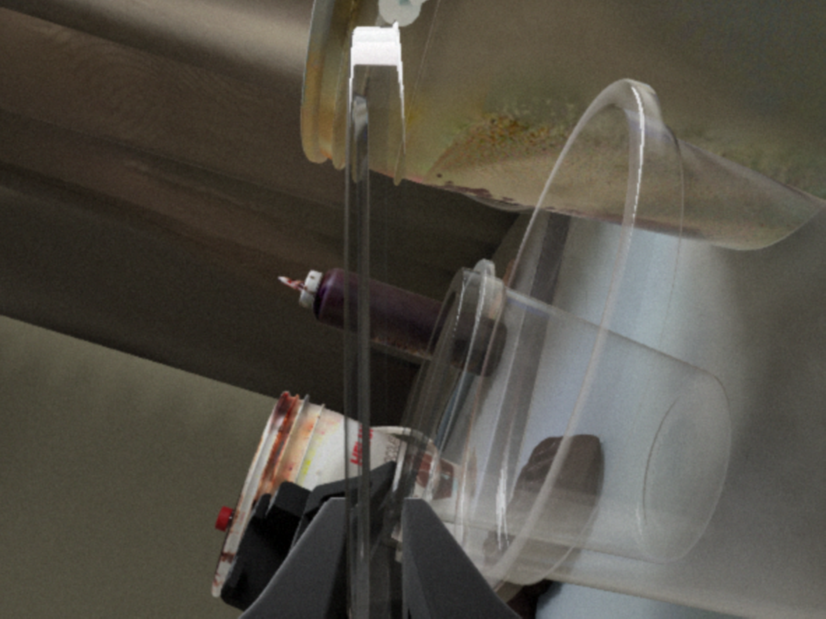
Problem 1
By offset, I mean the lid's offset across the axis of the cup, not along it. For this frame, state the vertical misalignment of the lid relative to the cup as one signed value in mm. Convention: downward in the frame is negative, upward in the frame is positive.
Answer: -12.9 mm
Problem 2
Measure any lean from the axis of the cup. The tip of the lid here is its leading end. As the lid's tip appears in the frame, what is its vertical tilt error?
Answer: Tip tilted up
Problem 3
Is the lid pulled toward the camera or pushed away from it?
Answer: pulled
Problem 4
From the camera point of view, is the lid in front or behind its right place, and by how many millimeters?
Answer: In front, 25.8 mm
